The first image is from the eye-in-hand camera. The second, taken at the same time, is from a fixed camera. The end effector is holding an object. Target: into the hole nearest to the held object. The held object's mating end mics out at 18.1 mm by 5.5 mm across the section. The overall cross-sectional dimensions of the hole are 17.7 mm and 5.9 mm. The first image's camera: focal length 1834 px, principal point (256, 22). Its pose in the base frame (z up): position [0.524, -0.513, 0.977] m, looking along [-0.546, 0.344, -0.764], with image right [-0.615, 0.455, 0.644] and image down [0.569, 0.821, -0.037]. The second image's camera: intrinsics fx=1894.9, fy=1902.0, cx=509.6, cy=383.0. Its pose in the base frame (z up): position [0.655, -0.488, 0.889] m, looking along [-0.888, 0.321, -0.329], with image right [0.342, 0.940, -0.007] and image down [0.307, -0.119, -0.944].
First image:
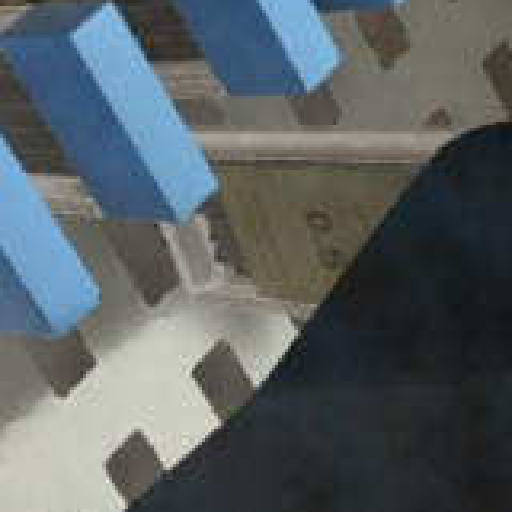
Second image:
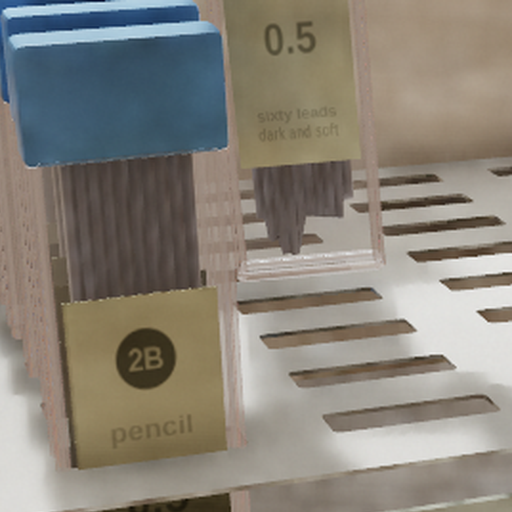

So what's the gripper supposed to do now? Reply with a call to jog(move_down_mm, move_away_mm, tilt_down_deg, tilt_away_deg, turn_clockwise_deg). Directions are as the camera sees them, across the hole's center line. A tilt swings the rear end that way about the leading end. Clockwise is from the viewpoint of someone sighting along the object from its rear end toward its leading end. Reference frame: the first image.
jog(1.7, -4.2, 0, 6, -13)
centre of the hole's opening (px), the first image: (128, 226)
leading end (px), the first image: (177, 214)
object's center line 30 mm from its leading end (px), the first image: (350, 227)
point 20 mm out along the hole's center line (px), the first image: (253, 236)
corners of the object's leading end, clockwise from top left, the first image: (125, 145), (167, 124), (226, 280), (187, 304)
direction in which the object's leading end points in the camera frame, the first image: [-0.56, 0.05, 0.83]
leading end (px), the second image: (311, 269)
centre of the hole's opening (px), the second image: (308, 300)
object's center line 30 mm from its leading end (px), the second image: (288, 27)
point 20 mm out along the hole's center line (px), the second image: (301, 136)
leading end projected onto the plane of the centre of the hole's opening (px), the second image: (312, 290)
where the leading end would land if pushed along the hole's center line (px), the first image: (161, 213)
